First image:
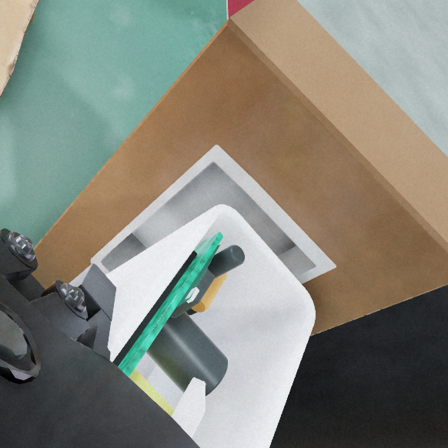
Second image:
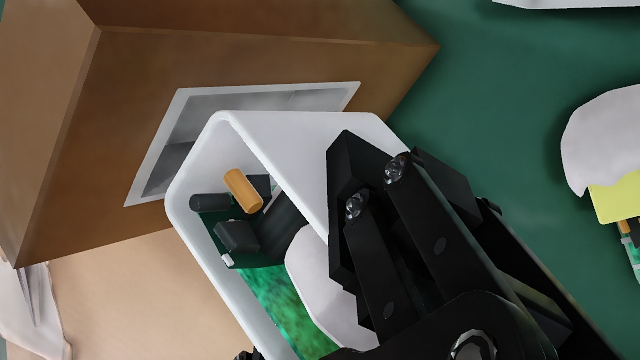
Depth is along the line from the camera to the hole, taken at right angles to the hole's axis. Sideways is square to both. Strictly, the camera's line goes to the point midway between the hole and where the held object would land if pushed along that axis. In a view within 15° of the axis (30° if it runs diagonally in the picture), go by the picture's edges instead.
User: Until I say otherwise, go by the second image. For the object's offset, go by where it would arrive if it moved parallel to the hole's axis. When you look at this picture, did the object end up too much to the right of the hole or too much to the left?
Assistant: right

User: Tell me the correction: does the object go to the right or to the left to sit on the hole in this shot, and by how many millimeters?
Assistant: To the left, 2.0 millimeters

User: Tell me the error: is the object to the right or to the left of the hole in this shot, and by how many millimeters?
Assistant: To the right, 2.0 millimeters

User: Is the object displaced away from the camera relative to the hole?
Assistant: No

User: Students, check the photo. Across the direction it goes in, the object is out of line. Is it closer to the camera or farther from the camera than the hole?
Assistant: Closer

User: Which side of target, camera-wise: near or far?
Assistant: Near.

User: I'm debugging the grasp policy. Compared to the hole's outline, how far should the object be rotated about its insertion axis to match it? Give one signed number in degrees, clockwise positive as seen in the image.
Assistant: -4.3°
